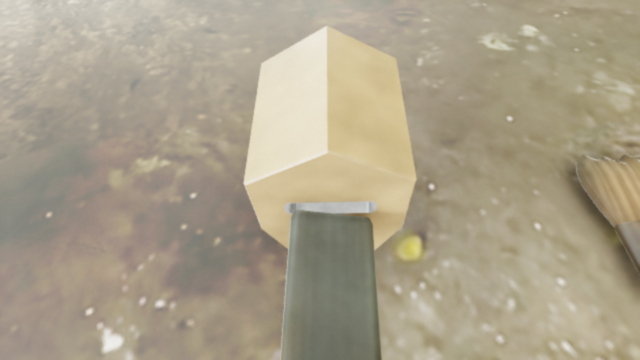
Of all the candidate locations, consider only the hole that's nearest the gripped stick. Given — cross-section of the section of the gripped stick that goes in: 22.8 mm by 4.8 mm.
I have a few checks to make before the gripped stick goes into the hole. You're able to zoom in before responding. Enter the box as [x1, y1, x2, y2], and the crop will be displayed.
[250, 160, 450, 360]
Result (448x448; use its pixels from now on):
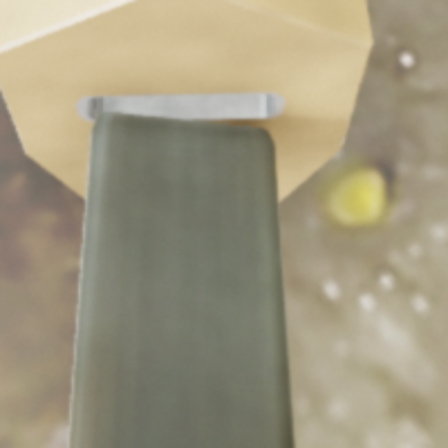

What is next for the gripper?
Turn the gripped stick 13° counterclockwise, as seen from its back end. Then push it straight in.
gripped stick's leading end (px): [183, 126]
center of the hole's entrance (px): [180, 107]
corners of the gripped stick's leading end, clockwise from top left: [95, 108], [276, 126], [266, 143], [91, 125]
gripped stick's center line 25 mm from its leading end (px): [183, 332]
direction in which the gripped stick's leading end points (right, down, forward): [0.02, -0.83, 0.56]
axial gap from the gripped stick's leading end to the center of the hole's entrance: 3 mm
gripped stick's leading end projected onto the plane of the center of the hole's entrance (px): [183, 107]
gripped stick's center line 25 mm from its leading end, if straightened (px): [186, 331]
